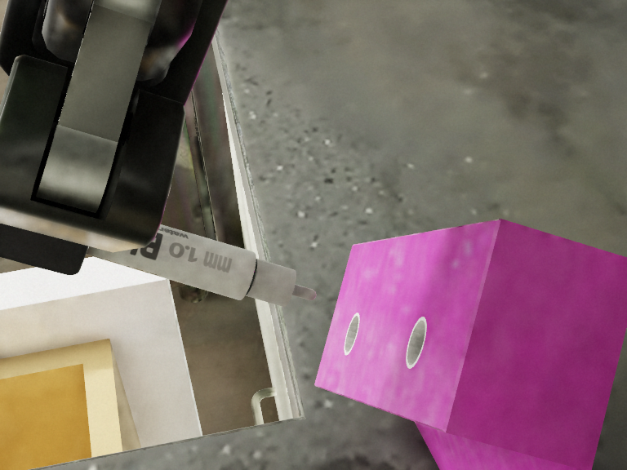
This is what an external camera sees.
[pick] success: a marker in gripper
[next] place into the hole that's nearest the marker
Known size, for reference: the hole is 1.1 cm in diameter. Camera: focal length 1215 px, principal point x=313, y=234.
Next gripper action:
Tilt the marker's back end 4° away from the camera, pivoting on its leading end. Move the marker 0.41 cm down in the image and 0.86 cm toward the camera. Then push it straight in.
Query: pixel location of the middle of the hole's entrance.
x=416, y=342
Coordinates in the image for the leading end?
x=315, y=296
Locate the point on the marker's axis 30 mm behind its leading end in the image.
x=198, y=261
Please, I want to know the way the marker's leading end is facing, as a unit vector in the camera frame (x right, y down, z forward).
[0.92, 0.29, 0.26]
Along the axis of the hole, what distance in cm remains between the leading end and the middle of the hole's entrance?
2.48 cm
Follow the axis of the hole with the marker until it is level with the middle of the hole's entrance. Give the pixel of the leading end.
x=411, y=323
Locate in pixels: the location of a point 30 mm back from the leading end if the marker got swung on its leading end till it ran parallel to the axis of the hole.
x=196, y=262
